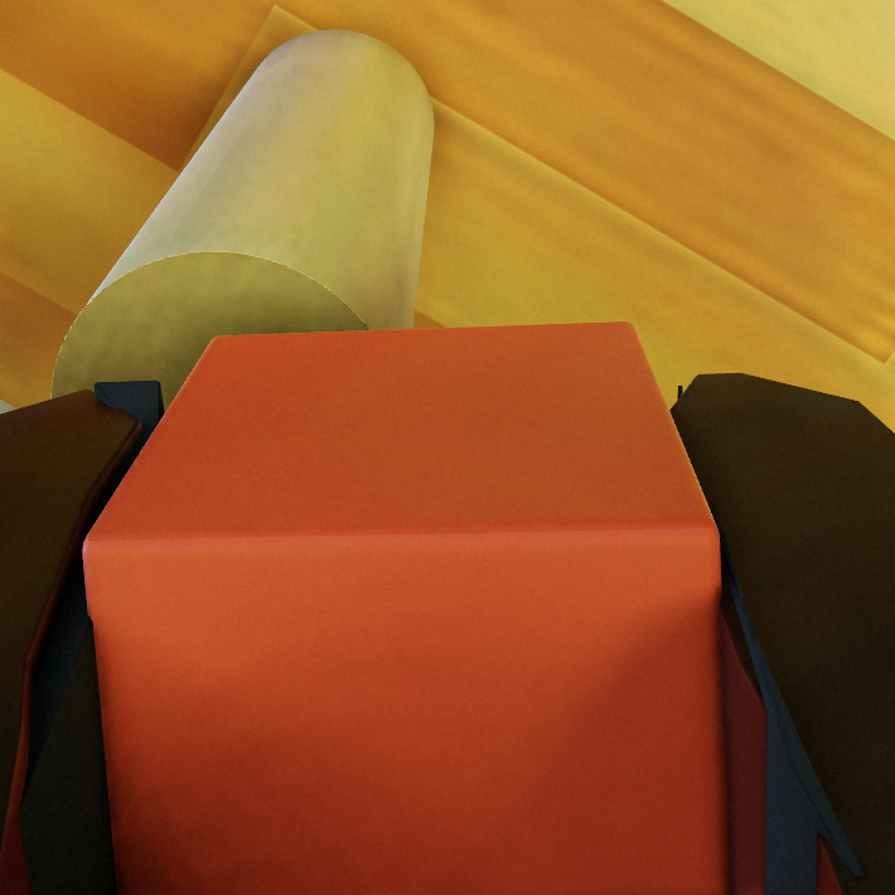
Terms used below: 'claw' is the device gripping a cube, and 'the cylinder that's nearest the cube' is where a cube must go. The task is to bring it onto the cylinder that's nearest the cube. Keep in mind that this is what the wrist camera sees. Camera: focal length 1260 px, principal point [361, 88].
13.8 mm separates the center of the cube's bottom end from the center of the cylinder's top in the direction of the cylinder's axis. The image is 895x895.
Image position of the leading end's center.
[432, 530]
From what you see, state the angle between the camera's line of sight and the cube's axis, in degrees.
25.6°
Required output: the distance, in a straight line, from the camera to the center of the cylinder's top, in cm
10.7 cm
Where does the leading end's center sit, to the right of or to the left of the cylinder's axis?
Right
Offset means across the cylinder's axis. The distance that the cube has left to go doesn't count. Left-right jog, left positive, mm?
17.2 mm
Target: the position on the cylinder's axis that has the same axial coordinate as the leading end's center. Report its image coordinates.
[187, 513]
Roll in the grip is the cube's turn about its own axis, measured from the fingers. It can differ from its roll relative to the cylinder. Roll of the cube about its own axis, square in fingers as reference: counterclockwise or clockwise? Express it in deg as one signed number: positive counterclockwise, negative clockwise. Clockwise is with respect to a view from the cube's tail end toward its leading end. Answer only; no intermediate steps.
0.0
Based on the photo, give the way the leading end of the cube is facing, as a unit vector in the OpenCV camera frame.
[0.09, -0.11, 0.99]
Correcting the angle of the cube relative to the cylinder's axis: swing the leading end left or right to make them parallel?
Left
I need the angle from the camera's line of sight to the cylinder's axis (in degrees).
30.8°
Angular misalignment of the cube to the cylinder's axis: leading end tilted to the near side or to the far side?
Far side
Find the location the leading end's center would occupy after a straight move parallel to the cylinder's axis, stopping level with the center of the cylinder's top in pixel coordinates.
[437, 430]
